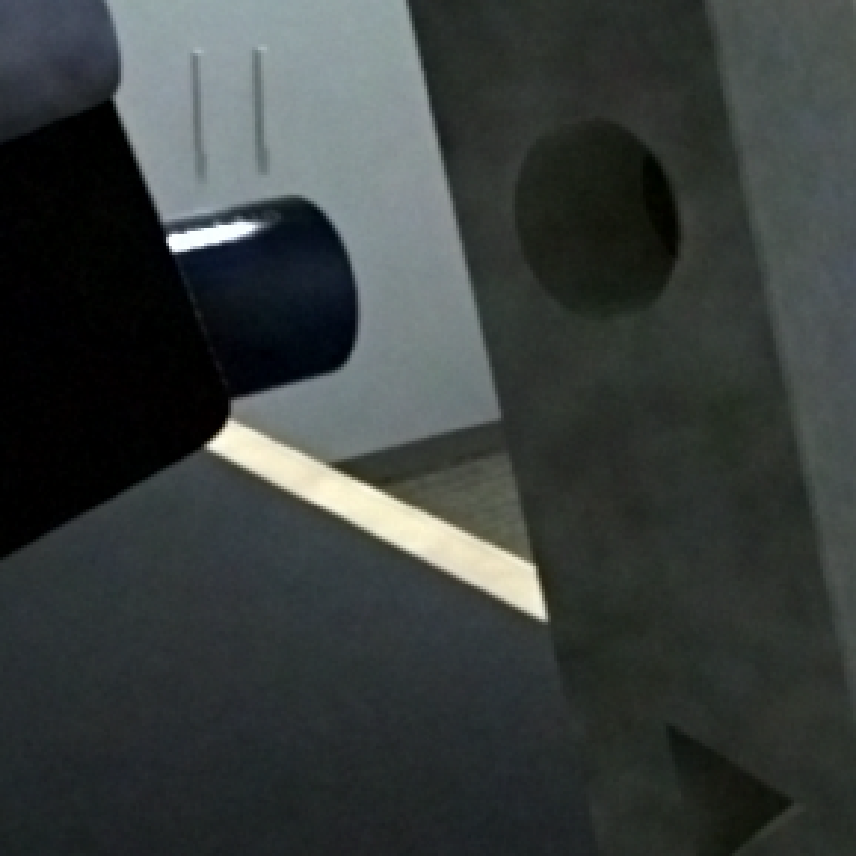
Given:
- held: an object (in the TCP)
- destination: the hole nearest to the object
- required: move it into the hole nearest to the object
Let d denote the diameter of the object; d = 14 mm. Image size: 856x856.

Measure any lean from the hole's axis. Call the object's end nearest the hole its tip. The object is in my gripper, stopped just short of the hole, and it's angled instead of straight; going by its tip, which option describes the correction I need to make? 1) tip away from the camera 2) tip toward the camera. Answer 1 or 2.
1
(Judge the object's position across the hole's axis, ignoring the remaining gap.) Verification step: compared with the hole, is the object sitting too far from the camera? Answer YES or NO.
YES
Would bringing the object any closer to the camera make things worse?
No
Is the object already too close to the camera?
No
